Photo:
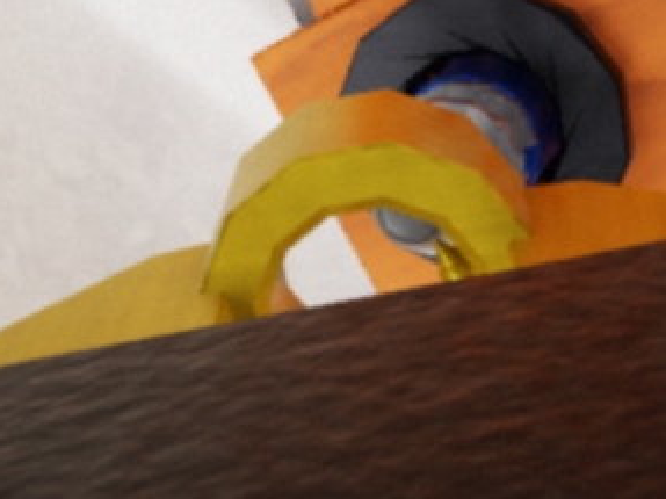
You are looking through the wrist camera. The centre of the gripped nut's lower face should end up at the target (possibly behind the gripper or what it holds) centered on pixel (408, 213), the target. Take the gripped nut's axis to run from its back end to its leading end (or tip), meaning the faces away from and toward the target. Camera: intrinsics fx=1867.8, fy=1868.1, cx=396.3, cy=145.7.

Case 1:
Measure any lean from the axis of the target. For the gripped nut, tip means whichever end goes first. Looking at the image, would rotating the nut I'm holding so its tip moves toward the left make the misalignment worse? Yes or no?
Yes
